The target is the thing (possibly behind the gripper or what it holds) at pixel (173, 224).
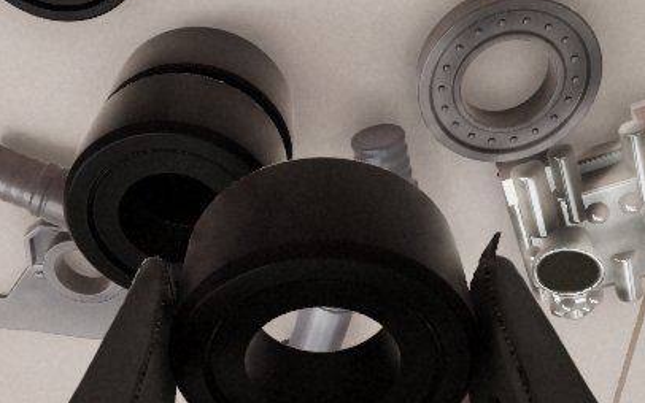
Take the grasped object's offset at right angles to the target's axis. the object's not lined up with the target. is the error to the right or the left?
to the right
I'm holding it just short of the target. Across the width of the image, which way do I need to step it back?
To the left.
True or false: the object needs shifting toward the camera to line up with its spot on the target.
False
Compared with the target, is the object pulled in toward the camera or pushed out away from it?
Pulled in
